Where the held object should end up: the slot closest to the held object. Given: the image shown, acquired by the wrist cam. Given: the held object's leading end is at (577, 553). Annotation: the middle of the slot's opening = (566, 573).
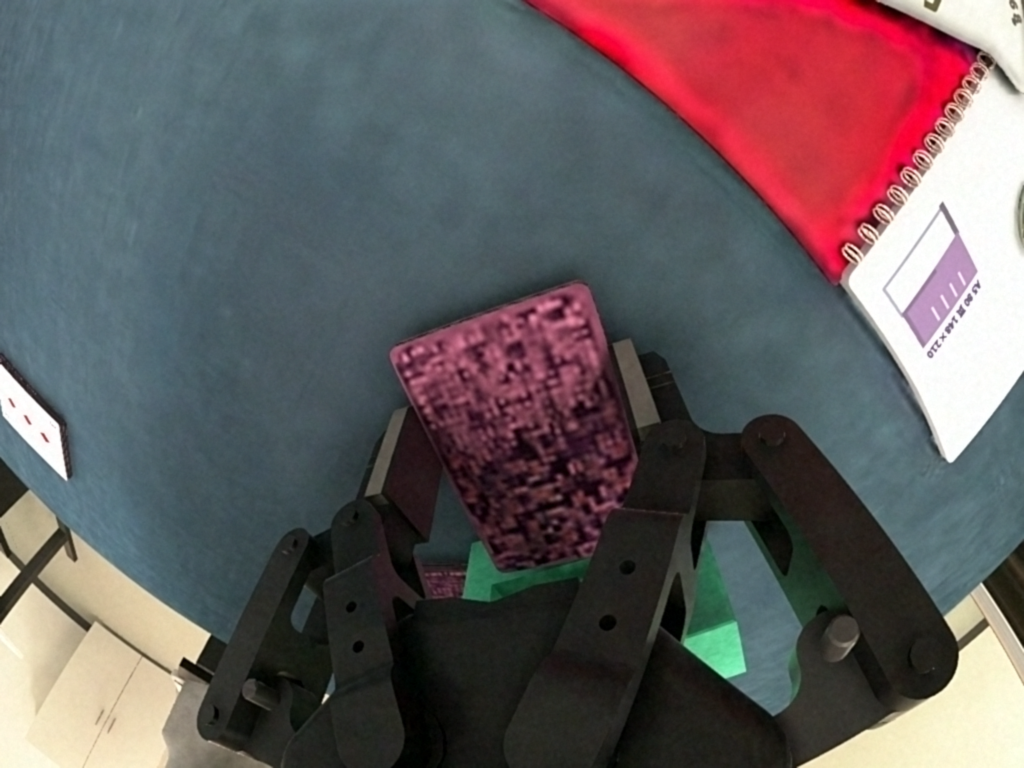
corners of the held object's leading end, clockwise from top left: (502, 563), (657, 529), (659, 540), (500, 574)
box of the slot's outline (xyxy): [489, 539, 650, 602]
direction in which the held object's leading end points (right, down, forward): [0.35, 0.88, 0.32]
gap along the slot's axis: 7.2 mm
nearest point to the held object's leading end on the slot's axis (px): (558, 562)
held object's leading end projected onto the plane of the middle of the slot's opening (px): (584, 565)
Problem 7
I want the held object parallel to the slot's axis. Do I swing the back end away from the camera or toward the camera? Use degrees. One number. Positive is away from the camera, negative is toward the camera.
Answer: -3
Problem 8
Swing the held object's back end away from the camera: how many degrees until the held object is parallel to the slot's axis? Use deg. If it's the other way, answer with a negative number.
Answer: -3
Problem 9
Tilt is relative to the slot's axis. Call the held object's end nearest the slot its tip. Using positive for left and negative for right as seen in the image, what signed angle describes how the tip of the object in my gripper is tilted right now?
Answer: 7°
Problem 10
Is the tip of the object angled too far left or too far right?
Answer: Too far left
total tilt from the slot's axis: 8°
